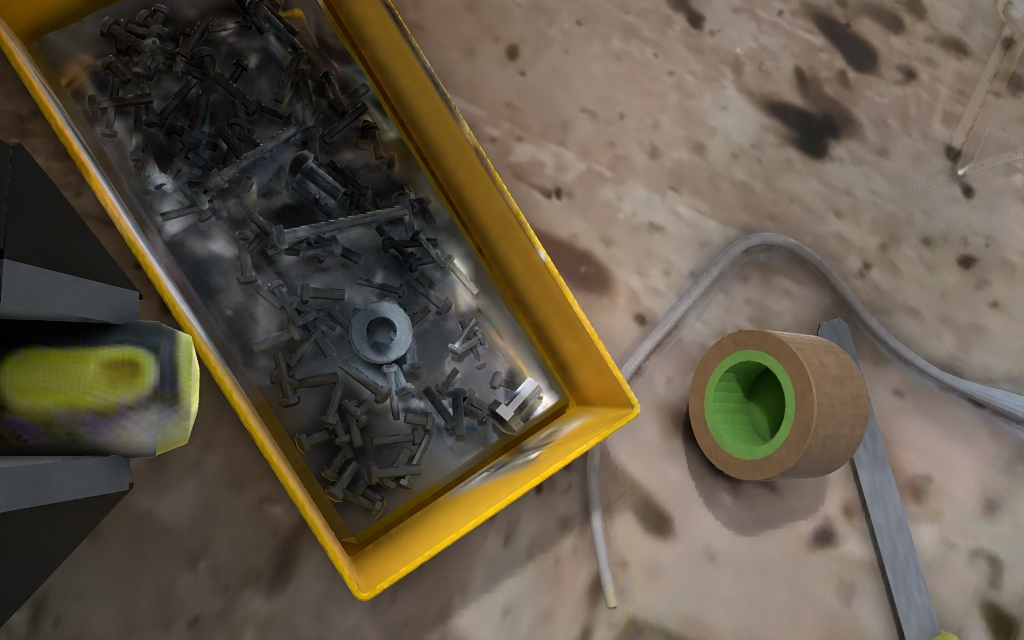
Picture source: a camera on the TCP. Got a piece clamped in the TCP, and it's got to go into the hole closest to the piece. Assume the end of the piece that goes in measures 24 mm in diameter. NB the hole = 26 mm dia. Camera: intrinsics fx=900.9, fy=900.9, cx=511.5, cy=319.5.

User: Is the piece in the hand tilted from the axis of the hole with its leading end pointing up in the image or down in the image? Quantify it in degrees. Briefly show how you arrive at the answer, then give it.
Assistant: Leading end at (198, 389)
20 mm back along its center line: (73, 388)
If it were straight, that would be at (76, 386)
The difference has a component of 2.4 px down in the image
At about 6.03 px/mm, that's 2.4 / 6.03 = 0.4 mm
Its rear end leans asin(0.4 / 20) = 1° that way, so its leading end points up in the image
Answer: 1° up
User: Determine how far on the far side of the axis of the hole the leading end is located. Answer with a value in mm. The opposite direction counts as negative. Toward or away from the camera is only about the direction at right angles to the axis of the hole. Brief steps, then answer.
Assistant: Leading end at (198, 389), hole at (747, 404)
Gap along the axis ≈ 165.2 mm
Pushed straight in, it lands at (757, 405)
Its miss has a component of 9.4 px toward the camera
Scale that way ≈ 2.85 px/mm
Offset = 9.4 / 2.85 = 3.3 mm
Answer: -3.3
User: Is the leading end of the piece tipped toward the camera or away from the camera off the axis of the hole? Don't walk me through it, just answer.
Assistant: Toward
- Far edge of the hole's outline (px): (711, 403)
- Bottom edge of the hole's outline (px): (747, 449)
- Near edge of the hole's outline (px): (786, 405)
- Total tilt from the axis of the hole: 18°
